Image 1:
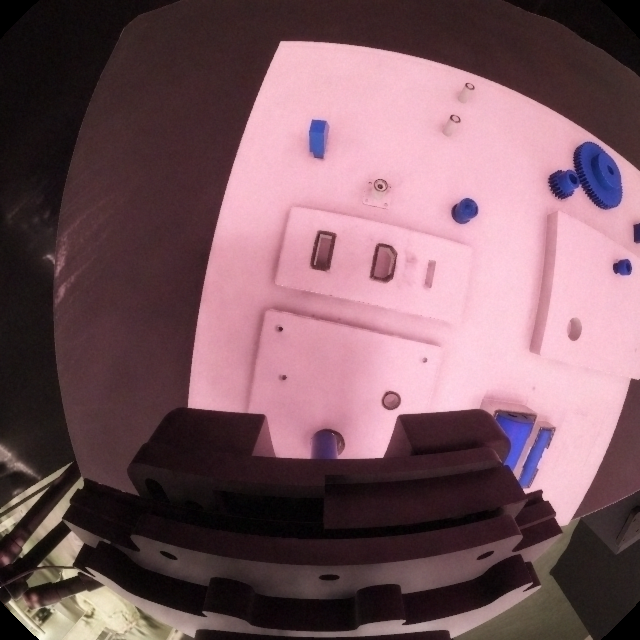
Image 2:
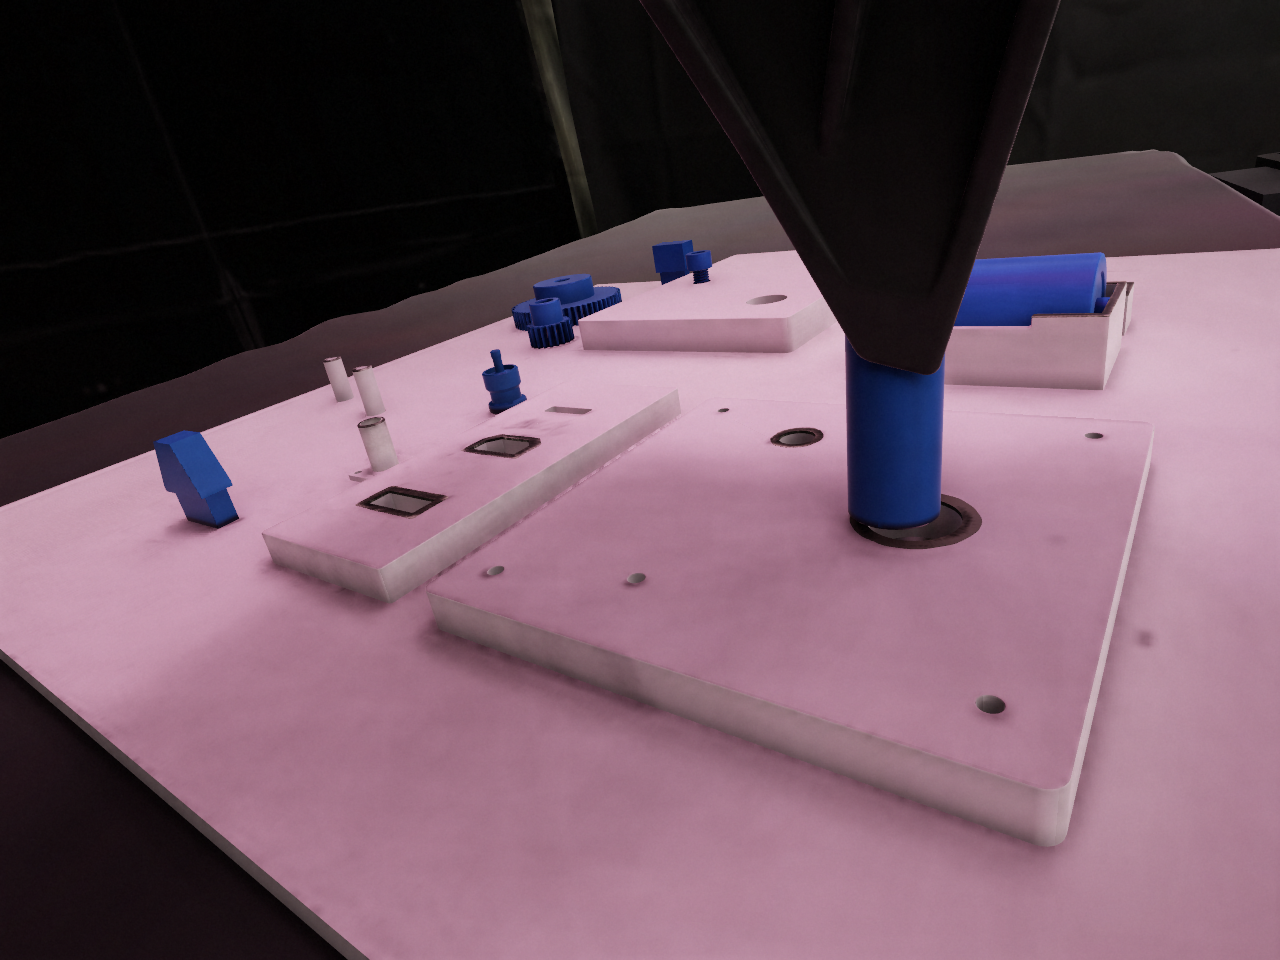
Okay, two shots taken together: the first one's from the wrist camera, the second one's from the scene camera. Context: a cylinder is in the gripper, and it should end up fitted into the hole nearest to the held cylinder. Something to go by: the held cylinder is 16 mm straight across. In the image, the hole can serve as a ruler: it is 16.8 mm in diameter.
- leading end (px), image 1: (323, 441)
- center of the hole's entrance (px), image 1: (327, 443)
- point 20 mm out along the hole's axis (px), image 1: (326, 459)
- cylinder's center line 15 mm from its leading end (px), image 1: (323, 453)
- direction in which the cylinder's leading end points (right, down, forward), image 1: [0.01, -0.09, 1.00]
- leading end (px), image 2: (893, 512)
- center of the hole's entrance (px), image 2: (912, 518)
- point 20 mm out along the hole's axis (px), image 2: (910, 416)
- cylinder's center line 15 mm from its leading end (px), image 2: (893, 434)
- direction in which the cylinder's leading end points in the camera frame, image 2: [0.11, 0.93, 0.35]
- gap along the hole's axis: 2.3 mm
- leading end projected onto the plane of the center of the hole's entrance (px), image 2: (893, 523)
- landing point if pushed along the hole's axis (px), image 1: (324, 439)
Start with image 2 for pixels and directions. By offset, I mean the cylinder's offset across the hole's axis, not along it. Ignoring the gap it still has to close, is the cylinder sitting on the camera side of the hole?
Yes
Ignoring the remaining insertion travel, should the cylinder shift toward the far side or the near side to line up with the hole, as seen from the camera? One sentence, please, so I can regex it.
It should shift toward the far side.
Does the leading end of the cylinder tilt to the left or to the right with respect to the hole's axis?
left
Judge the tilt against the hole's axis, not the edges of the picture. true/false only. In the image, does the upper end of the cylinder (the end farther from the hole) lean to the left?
false
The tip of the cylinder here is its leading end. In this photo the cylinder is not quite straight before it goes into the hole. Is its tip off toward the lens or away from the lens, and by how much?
Toward the lens, 4°
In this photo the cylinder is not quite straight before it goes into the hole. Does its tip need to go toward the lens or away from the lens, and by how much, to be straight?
Away from the lens, 4°
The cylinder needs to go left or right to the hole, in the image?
Right
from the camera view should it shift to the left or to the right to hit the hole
to the right
